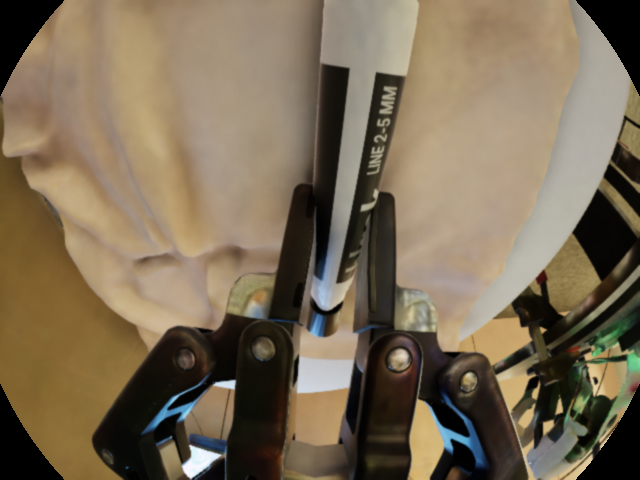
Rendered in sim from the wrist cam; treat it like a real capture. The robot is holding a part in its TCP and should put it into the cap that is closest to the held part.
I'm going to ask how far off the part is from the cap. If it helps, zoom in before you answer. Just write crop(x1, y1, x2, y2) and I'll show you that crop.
crop(280, 240, 390, 350)
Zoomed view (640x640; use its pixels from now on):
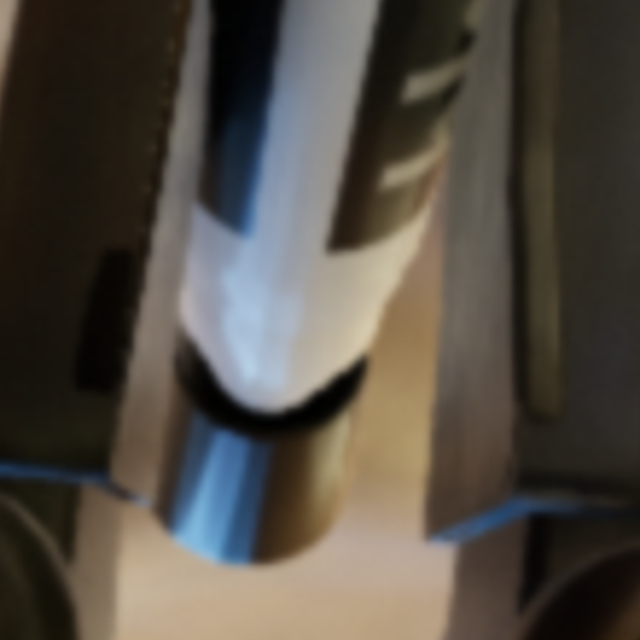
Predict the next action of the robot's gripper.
Shift the part 1.8 mm farther from the camera. Then push it straight in.
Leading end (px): (268, 365)
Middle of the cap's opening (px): (270, 348)
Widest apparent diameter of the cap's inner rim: 186 px
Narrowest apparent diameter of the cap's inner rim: 157 px
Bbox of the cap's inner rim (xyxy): [177, 271, 362, 430]
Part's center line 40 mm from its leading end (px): (330, 12)
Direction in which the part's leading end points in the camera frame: [-0.07, 0.69, 0.72]
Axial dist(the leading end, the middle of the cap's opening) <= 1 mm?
Yes
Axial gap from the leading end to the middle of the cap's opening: 0.5 mm
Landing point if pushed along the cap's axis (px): (267, 368)
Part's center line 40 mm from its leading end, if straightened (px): (337, 6)
